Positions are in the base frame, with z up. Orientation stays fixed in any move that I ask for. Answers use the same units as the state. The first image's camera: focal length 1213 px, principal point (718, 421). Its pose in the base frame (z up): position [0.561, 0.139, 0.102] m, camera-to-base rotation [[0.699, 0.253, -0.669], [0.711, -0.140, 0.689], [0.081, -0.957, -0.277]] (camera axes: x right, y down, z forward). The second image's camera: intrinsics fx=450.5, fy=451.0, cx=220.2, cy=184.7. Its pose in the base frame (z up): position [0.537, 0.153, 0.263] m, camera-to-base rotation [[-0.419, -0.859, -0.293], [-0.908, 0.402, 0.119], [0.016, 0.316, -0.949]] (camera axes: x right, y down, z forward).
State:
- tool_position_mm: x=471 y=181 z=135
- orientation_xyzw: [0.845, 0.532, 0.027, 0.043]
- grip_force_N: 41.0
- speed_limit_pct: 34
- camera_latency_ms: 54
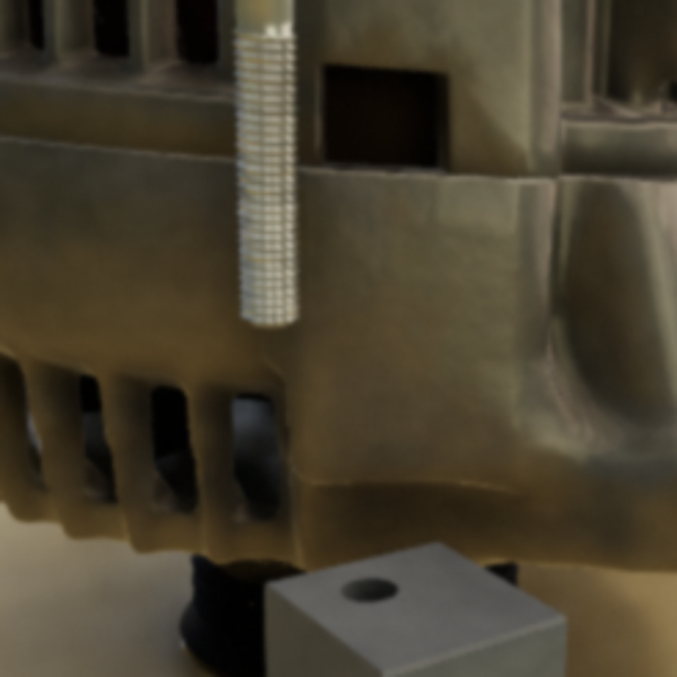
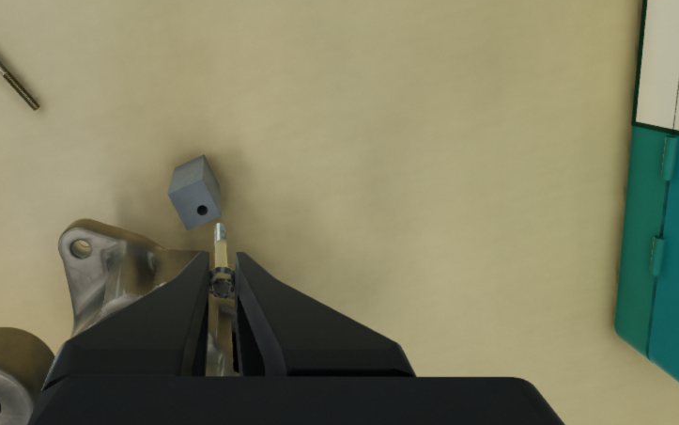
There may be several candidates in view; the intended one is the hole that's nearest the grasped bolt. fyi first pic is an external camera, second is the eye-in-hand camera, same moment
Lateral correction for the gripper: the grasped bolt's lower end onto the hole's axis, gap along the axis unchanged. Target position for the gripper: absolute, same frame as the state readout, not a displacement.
x=472 y=190 z=135
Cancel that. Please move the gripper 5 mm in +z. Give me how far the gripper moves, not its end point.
x=0 y=0 z=5
